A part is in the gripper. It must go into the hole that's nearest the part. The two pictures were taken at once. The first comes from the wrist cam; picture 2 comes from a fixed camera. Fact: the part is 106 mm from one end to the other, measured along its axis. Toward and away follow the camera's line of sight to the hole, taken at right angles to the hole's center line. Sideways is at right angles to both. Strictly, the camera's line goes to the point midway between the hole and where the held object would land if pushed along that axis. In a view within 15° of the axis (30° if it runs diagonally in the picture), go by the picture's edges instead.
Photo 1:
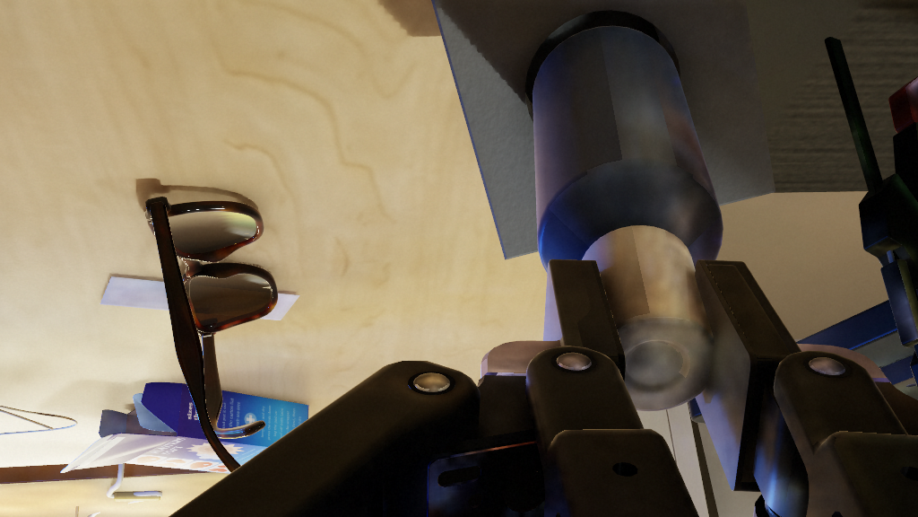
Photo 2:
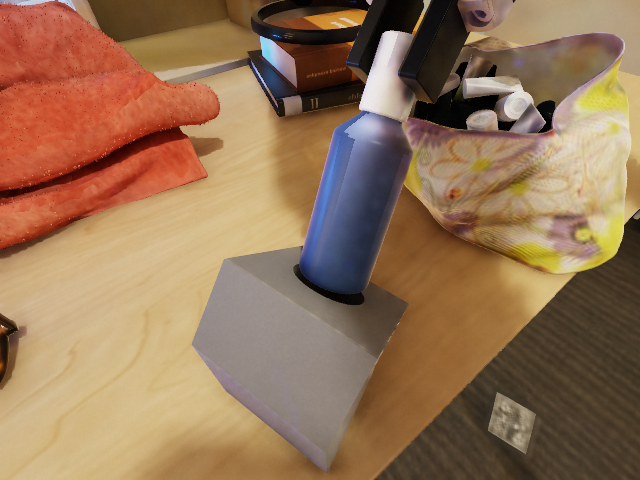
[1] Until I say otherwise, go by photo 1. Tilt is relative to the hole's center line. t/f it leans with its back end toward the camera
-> false
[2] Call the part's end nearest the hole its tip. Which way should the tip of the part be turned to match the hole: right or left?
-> Left
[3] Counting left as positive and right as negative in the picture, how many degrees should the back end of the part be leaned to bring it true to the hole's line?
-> -6°
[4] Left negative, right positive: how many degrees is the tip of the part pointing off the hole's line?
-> 6°
